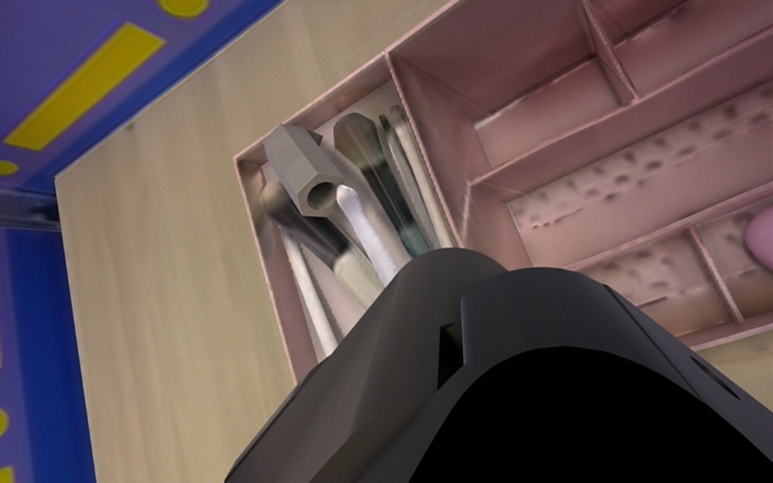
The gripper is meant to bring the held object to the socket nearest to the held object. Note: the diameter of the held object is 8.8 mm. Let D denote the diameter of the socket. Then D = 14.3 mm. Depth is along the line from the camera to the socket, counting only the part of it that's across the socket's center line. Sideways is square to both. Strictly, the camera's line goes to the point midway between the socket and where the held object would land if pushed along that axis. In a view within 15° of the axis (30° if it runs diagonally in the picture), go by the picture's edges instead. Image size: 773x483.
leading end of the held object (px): (341, 188)
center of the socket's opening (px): (322, 196)
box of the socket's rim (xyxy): [307, 181, 337, 210]
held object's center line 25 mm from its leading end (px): (359, 219)
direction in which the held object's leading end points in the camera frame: [-0.35, -0.56, 0.75]
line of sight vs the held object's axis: 33°
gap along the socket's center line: 3 mm
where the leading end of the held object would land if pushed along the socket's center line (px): (338, 184)
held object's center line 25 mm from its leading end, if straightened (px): (367, 222)
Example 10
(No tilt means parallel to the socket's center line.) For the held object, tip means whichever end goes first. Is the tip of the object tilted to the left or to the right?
The tip is tilted to the right.
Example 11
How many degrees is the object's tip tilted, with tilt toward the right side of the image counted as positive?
5°
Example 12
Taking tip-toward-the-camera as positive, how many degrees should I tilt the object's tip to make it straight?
8 degrees
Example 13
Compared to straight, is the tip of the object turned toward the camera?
No
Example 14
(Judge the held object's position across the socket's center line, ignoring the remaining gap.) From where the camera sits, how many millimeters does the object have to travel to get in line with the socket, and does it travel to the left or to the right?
8 mm, to the left
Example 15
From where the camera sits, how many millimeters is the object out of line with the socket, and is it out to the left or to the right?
8 mm, to the right
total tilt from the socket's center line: 9°
